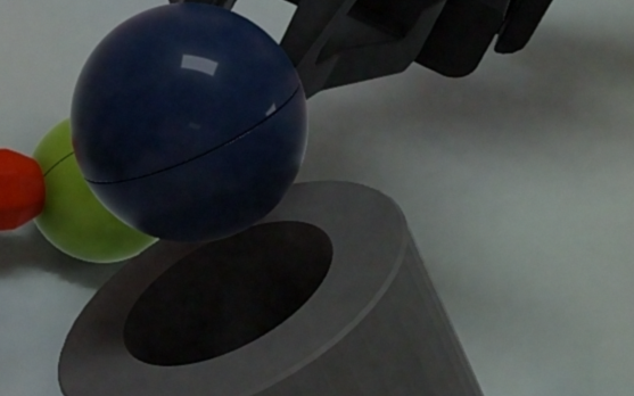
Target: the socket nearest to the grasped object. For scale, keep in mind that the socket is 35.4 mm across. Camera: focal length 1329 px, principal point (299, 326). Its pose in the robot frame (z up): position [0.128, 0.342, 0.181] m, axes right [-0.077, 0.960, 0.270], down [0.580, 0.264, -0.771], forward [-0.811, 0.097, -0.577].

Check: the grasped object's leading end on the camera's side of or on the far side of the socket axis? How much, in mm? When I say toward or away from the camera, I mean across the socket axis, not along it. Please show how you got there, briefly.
Leading end at (236, 226), socket at (226, 289)
Gap along the axis ≈ 7.7 mm
Pushed straight in, it lands at (257, 266)
Its miss has a component of 6.5 px away from the camera
Scale that way ≈ 3.0 px/mm
Offset = 6.5 / 3.0 = 2.2 mm
=> far side, 2.2 mm

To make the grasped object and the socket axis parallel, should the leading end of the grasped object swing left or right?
right

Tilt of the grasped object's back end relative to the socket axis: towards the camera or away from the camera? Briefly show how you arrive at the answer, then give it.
If it were straight, the grasped object would be seen about 64° from end-on
It's seen about 71° from end-on
Its back end leans 71 - 64 = 7° away from the camera, so its leading end points towards the camera
=> away

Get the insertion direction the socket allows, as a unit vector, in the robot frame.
[0.00, 0.63, -0.78]

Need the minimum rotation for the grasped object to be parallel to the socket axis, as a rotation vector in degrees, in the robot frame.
[1, 5, 4]

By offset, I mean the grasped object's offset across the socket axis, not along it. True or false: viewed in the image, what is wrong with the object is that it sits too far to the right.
True

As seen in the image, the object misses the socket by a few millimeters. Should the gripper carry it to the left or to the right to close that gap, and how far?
To the left, 5.9 mm

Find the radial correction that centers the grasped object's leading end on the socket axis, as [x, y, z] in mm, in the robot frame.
[4.1, -3.7, -3.0]
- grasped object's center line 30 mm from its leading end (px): (153, 45)
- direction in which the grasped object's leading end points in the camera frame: [0.37, 0.83, 0.41]
